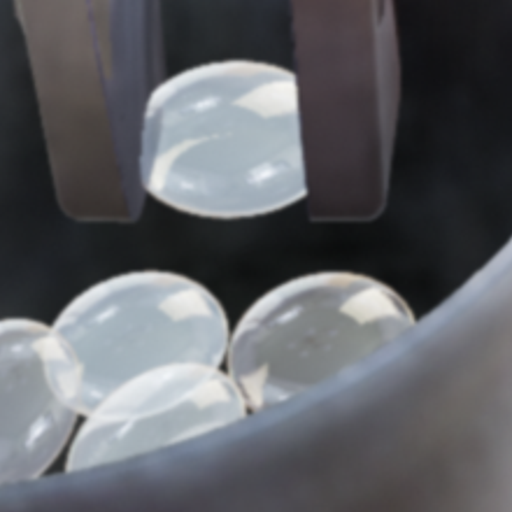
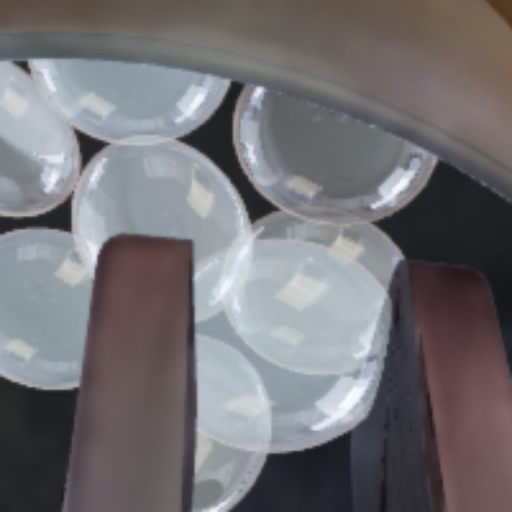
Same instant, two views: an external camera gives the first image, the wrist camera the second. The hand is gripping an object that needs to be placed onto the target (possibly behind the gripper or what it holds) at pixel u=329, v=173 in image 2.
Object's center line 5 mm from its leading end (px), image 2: [276, 361]
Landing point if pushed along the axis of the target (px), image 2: [301, 175]
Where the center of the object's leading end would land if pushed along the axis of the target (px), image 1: [283, 314]
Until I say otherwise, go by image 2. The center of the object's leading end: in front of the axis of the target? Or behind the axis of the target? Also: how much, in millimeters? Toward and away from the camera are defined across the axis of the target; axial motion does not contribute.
0.9 mm behind
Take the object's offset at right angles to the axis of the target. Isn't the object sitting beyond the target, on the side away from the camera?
Yes
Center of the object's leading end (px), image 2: [273, 313]
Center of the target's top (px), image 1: [308, 305]
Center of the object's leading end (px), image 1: [237, 171]
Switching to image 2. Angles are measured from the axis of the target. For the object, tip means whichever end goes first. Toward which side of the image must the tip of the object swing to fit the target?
Right
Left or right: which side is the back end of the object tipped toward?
Right
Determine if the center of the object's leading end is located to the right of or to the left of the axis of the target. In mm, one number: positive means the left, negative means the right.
2.4
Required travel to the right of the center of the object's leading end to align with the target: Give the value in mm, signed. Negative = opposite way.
2.4
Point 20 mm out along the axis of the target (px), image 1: [256, 138]
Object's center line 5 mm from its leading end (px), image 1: [232, 125]
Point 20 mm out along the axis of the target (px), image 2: [301, 335]
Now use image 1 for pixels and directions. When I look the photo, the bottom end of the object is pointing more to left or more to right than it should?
left
